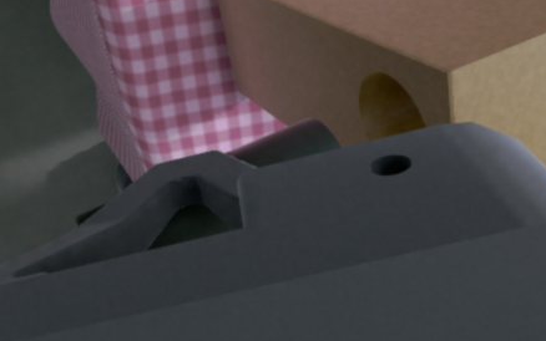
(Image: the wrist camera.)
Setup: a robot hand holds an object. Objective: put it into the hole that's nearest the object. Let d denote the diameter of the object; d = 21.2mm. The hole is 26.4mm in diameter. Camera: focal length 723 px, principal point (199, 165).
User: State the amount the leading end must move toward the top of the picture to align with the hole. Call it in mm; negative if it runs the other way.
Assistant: 1.7
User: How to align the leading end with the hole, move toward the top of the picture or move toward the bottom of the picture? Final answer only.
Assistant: Up
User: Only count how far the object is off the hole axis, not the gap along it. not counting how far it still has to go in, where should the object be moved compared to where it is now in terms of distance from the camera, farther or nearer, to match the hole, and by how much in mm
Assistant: farther, 3.1 mm
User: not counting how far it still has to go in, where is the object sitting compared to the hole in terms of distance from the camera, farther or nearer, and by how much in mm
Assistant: nearer, 3.1 mm
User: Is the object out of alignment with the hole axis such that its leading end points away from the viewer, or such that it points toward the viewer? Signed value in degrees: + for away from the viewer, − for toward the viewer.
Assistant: 0.3
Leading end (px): (326, 164)
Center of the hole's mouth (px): (392, 128)
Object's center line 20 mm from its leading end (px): (243, 200)
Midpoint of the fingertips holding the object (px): (202, 210)
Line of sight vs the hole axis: 61.9°
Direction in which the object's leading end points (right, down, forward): [0.90, -0.38, 0.23]
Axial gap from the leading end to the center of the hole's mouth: 19.0 mm
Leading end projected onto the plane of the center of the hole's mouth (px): (401, 132)
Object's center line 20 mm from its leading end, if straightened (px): (242, 199)
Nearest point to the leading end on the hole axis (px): (318, 158)
